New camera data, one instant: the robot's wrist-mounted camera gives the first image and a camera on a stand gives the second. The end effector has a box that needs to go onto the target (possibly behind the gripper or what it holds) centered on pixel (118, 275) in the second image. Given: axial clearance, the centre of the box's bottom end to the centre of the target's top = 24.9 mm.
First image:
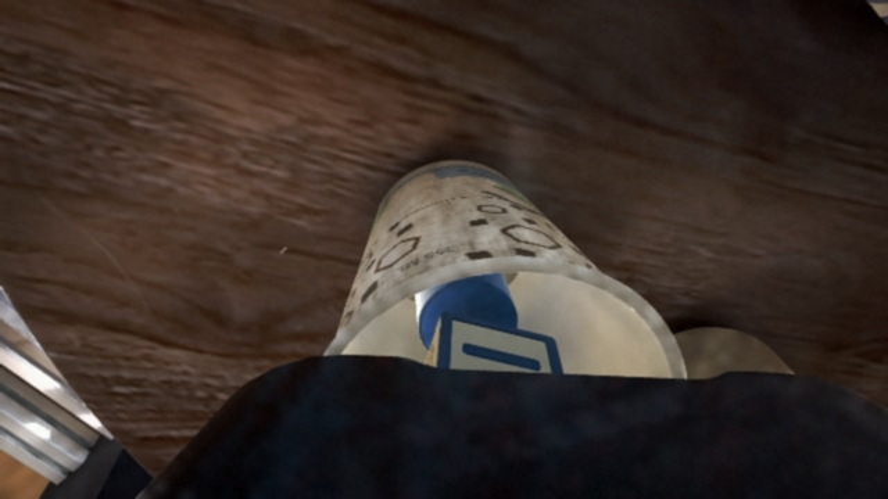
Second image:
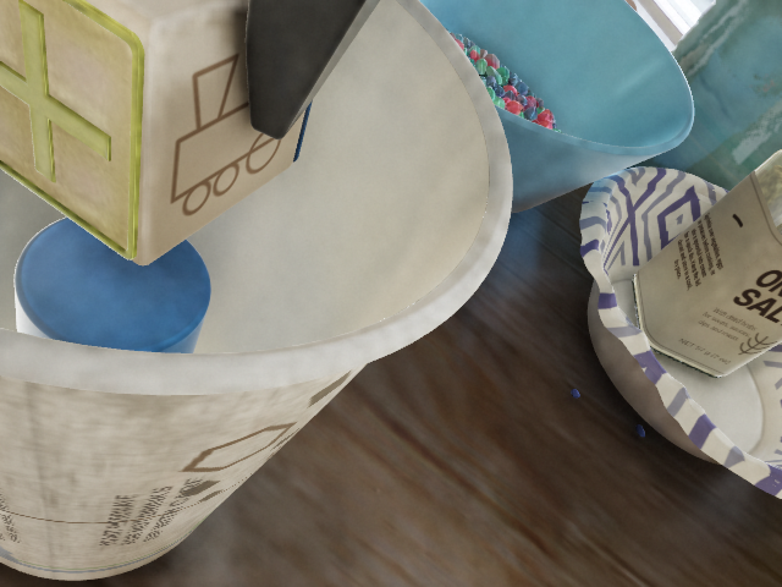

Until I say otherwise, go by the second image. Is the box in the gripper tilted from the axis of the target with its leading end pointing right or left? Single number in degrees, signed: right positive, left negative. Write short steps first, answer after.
Leading end at [143, 157]
20 mm back along its center line: [146, 20]
If it were straight, that would be at [164, 27]
The difference has a component of 19.0 px left
At about 9.67 px/mm, that's 19.0 / 9.67 = 2.0 mm
Its back end leans asin(2.0 / 20) = 6° that way, so its leading end points right
Answer: 6

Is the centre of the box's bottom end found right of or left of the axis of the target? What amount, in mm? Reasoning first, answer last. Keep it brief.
Leading end at [143, 157], target at [118, 275]
Gap along the axis ≈ 24.9 mm
Pushed straight on, it lands at [126, 268]
Its miss has a component of 6.0 px right
Scale that way ≈ 6.66 px/mm
Offset = 6.0 / 6.66 = 0.9 mm
Answer: right, 0.9 mm

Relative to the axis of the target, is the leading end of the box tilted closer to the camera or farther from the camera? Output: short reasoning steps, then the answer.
If it were straight, the box would be seen about 47° from end-on
It's seen about 49° from end-on
Its back end leans 49 - 47 = 2° farther from the camera, so its leading end points closer to the camera
Answer: closer
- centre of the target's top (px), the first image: [468, 326]
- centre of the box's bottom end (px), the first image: [480, 372]
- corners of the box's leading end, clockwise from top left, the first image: [441, 308], [555, 337], [514, 430], [409, 405]
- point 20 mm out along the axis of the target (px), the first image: [477, 367]
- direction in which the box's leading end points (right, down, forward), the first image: [0.02, -0.44, 0.90]
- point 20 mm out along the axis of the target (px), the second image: [131, 189]
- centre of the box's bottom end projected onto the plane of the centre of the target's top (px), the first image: [468, 321]
